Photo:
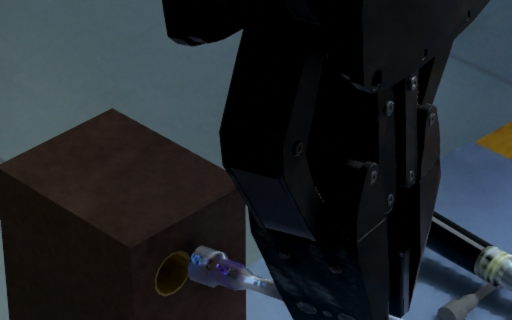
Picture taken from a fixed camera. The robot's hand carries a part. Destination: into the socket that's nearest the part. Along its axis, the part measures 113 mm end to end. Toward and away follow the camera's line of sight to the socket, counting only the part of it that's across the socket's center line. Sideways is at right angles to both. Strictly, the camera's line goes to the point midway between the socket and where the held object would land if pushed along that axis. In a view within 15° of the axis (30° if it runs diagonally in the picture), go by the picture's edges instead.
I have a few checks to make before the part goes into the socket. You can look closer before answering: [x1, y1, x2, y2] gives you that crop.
[100, 160, 260, 320]
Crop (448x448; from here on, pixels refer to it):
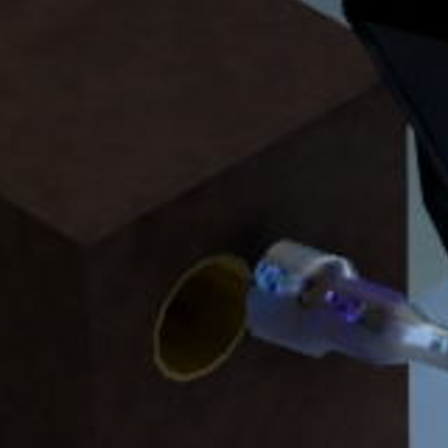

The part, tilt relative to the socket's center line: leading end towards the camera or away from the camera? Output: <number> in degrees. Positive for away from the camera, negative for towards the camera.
-7

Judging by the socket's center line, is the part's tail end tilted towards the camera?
No

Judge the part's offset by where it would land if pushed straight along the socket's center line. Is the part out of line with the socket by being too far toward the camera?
No

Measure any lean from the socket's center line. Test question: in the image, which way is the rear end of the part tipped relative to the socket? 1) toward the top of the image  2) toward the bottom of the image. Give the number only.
1

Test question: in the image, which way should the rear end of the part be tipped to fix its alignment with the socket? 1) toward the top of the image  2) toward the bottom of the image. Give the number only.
2
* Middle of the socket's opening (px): (204, 317)
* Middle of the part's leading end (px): (273, 288)
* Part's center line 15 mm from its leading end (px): (398, 331)
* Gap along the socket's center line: 4 mm
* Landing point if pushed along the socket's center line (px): (245, 271)
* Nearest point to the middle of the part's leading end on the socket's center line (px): (232, 334)
